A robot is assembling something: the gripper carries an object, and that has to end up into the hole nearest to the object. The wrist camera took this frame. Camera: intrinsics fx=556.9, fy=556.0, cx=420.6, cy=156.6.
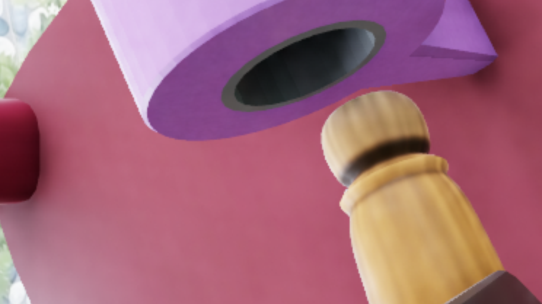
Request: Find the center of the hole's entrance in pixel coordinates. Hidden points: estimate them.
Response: (307,69)

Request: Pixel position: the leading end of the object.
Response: (365,114)

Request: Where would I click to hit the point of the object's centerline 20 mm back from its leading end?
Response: (406,215)

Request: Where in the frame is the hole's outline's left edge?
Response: (237,101)

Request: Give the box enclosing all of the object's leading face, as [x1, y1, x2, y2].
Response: [318, 85, 410, 140]

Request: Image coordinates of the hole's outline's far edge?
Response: (319,89)

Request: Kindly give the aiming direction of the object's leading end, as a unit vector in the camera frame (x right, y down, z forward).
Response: [-0.38, -0.85, 0.36]

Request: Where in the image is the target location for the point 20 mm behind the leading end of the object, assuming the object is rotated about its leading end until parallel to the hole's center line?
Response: (415,216)

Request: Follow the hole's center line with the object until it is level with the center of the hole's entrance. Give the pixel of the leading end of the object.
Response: (345,74)

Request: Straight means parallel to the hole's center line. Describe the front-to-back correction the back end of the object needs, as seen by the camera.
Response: Leaning away from the camera

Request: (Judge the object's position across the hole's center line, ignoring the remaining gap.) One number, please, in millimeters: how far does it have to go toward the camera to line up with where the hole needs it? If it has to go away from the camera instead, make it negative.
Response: +10.5 mm

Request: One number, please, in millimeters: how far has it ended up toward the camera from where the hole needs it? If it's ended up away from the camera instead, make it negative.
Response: -10.5 mm

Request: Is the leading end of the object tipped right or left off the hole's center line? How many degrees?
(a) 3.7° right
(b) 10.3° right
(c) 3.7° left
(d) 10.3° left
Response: a

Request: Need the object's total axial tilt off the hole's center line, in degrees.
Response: 14.6
